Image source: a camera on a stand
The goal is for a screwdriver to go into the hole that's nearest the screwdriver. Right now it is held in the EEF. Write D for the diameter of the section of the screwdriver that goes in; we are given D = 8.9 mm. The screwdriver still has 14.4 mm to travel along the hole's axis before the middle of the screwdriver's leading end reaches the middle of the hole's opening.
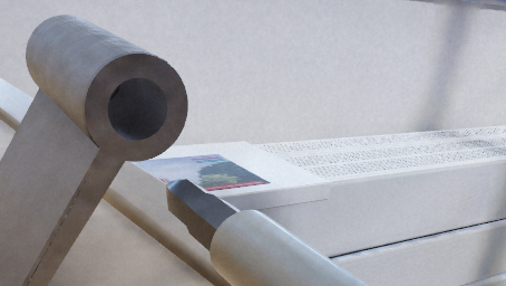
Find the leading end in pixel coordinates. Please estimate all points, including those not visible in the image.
(171, 187)

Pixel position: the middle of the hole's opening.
(138, 109)

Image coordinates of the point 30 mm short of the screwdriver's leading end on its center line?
(280, 274)

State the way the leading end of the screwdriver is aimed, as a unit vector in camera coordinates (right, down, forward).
[-0.49, -0.40, 0.77]

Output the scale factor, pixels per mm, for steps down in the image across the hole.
6.3

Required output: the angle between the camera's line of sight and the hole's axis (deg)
24 degrees

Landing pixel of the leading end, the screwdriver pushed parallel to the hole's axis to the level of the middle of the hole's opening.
(137, 157)

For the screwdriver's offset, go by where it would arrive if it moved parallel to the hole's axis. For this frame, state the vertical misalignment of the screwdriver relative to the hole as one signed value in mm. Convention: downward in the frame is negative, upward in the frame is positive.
-7.8 mm

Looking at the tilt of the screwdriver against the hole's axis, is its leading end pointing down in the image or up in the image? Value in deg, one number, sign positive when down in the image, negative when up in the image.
1

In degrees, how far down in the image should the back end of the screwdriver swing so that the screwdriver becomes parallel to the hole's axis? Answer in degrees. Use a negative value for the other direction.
1
